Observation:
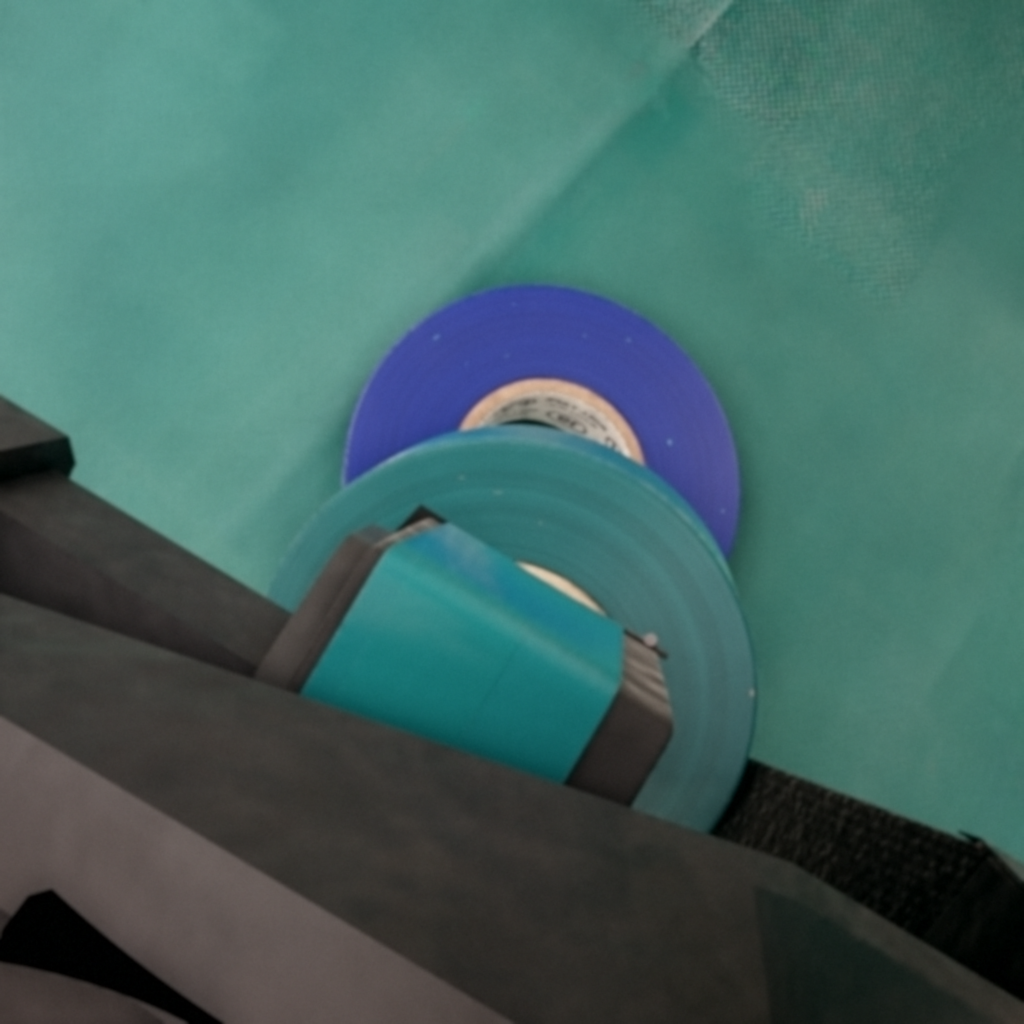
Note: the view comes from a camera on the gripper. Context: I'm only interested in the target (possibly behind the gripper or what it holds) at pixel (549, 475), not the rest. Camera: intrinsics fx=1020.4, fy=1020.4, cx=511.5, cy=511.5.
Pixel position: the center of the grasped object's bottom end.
(514, 649)

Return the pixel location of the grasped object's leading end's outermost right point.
(742, 674)

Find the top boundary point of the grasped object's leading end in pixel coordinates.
(503, 424)

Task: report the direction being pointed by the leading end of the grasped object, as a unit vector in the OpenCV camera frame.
[0.12, -0.19, 0.97]

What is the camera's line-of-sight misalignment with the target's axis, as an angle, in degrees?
18

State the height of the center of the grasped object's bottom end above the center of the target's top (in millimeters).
22

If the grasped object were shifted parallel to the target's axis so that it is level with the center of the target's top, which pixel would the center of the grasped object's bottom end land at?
(491, 654)

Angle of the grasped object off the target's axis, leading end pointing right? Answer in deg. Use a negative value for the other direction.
17

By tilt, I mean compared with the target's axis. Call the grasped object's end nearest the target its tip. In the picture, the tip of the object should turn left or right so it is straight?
left

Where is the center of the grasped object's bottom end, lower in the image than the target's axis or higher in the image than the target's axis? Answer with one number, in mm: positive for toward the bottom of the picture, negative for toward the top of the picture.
33

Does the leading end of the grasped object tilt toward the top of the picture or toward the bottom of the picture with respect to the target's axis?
Up
